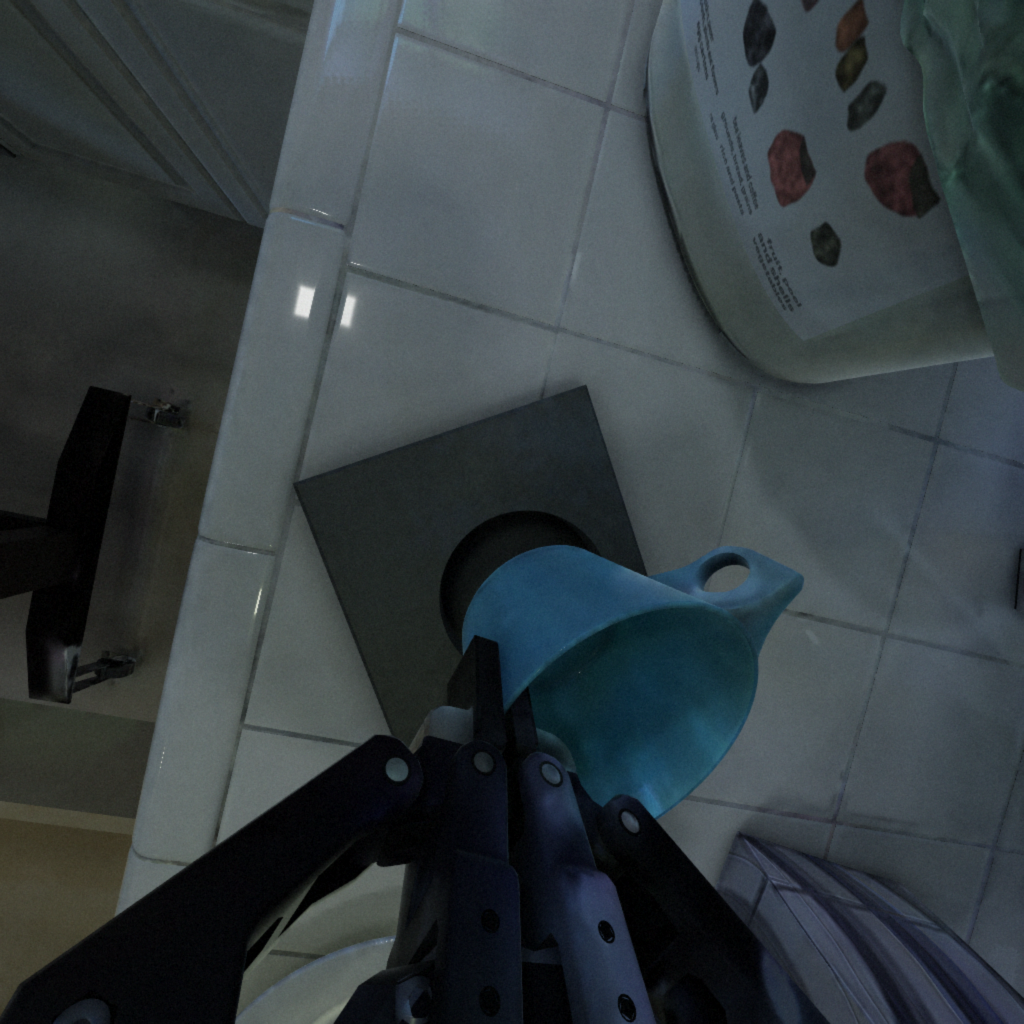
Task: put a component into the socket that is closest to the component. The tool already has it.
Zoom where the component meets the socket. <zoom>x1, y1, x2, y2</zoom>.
<zoom>360, 400, 790, 830</zoom>
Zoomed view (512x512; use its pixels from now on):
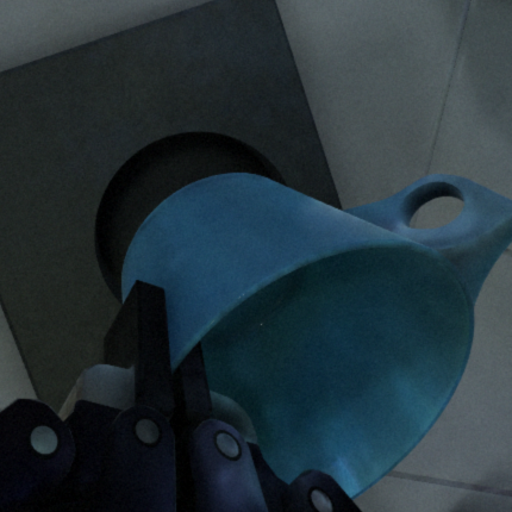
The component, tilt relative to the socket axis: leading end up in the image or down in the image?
Up
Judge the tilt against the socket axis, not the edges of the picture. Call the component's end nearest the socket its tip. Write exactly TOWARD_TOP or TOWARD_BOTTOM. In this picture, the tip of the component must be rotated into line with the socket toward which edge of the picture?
TOWARD_BOTTOM
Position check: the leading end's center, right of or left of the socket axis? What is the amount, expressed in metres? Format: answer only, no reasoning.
0.0024 m right
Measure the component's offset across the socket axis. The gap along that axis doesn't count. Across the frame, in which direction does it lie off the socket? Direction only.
right
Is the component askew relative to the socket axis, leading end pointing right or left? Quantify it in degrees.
15° left
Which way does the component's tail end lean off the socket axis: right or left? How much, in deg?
15° right
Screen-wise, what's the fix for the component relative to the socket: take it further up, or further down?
Take it further up on the screen.
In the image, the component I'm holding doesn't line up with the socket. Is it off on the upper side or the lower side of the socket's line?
lower
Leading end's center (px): (213, 257)
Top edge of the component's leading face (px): (229, 170)
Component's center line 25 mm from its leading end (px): (247, 303)
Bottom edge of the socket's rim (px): (198, 334)
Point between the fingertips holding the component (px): (148, 315)
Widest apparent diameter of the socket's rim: 206 px
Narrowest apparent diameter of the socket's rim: 198 px
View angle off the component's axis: 44°
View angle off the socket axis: 16°
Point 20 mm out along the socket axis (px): (207, 247)
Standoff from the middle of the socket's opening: 0.0195 m
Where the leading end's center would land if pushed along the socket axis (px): (204, 242)
